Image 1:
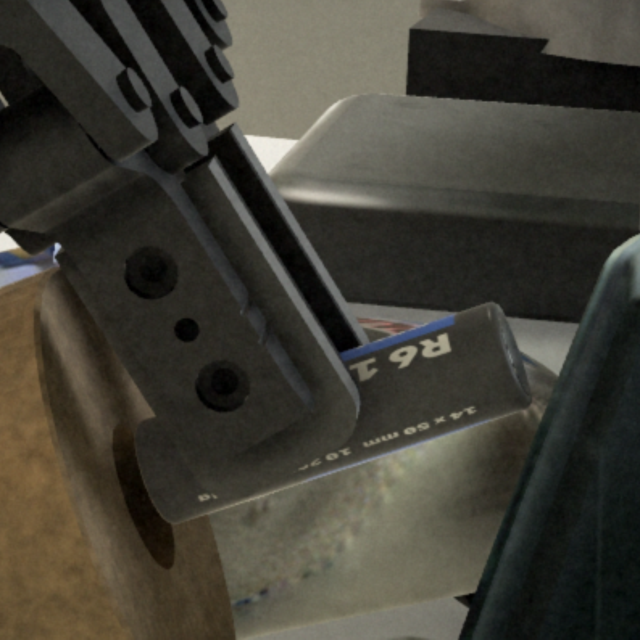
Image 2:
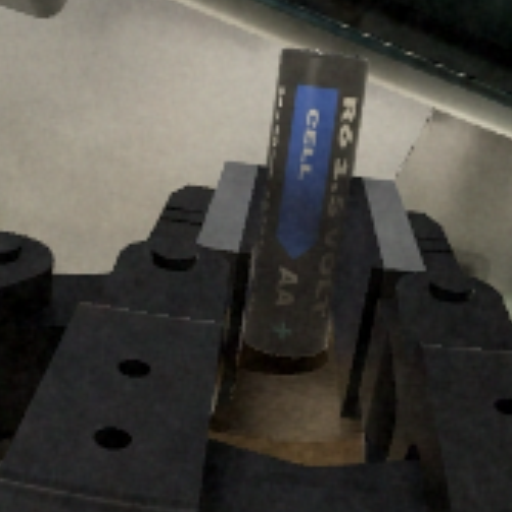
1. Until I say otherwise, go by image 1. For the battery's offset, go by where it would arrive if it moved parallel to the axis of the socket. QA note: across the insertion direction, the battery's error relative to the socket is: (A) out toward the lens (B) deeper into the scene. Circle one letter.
A
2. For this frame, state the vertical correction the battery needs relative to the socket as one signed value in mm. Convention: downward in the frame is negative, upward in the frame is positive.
-2 mm
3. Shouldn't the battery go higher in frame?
No
